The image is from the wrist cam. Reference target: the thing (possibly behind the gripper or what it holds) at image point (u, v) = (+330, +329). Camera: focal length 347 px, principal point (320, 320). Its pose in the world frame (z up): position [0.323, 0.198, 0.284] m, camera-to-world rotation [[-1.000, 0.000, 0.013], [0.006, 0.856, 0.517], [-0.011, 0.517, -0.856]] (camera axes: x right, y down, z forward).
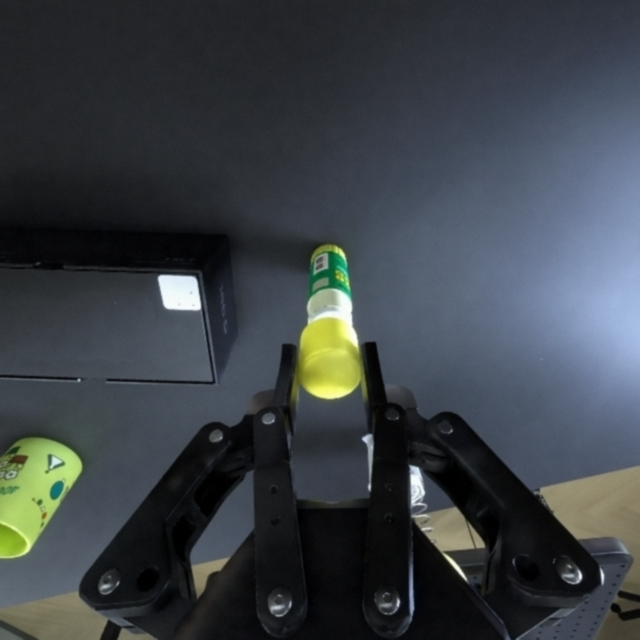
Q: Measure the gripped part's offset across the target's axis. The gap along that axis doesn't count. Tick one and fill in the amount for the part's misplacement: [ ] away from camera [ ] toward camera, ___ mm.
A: Toward camera, 4.4 mm
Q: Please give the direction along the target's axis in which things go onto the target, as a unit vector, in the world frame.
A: [0.00, 0.00, -1.00]
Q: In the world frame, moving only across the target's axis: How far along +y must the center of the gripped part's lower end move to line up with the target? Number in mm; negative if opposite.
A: +4.4
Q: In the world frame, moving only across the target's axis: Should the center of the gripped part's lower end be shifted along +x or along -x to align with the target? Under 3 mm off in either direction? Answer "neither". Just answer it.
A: neither
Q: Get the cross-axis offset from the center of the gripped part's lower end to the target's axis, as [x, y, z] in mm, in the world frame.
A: [-1.1, 4.4, 0.0]
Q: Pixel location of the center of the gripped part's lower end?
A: (328, 341)
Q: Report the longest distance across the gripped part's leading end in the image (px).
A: 57
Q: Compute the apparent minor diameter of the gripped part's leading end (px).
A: 47
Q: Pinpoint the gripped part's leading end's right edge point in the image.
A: (357, 340)
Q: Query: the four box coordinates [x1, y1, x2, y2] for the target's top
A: [309, 311, 351, 346]
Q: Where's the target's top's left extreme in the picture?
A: (309, 329)
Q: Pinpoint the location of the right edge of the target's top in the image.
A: (351, 328)
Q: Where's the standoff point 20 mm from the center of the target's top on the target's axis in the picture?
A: (330, 348)
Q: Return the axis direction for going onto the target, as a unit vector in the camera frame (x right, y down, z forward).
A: [0.01, -0.52, 0.86]
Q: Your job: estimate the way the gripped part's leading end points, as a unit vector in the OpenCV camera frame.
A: [0.00, -0.51, 0.86]
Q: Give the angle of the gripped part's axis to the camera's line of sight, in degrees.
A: 34
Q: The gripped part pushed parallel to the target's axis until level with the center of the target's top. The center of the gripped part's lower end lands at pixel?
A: (328, 322)
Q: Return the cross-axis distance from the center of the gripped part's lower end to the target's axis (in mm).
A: 4.5
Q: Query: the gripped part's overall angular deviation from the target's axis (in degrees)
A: 1
